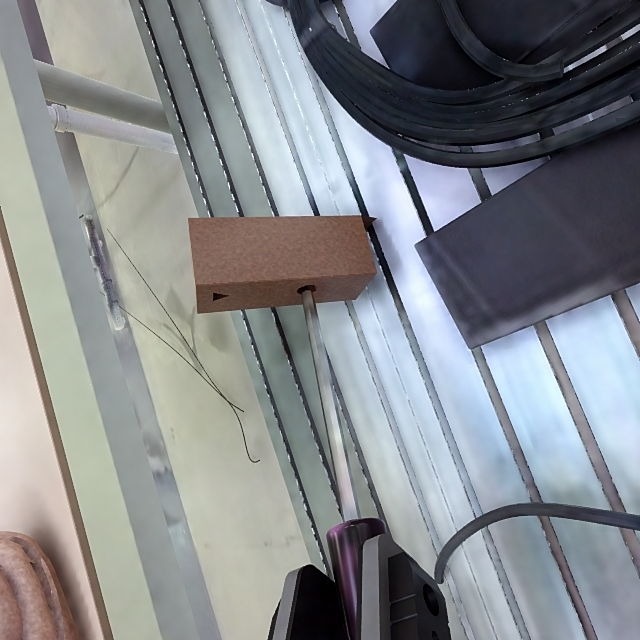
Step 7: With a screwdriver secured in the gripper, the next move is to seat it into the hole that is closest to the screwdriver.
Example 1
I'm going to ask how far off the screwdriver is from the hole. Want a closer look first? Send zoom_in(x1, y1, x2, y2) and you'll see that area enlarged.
zoom_in(260, 260, 370, 370)
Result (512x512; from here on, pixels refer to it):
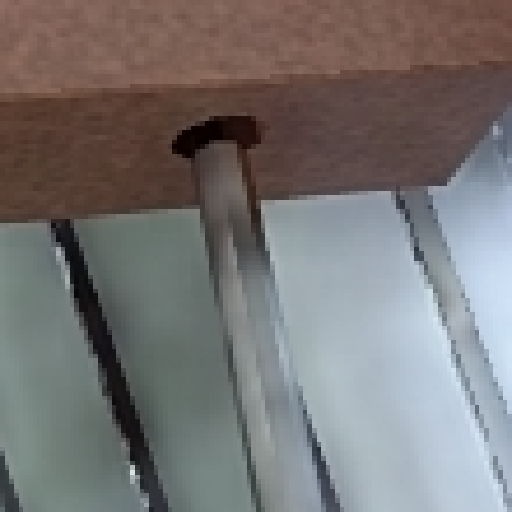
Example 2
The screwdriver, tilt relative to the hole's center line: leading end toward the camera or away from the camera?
away
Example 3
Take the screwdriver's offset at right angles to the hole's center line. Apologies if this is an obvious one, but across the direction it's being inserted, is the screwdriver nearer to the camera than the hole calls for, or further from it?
nearer
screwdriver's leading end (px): (219, 160)
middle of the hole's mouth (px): (219, 138)
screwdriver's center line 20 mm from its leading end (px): (250, 312)
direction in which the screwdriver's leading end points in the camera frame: [-0.17, -0.77, 0.62]
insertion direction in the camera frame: [-0.21, -0.92, 0.33]
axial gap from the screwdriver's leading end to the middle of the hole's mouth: 3.5 mm
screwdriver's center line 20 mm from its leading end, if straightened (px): (259, 342)
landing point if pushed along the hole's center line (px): (213, 129)
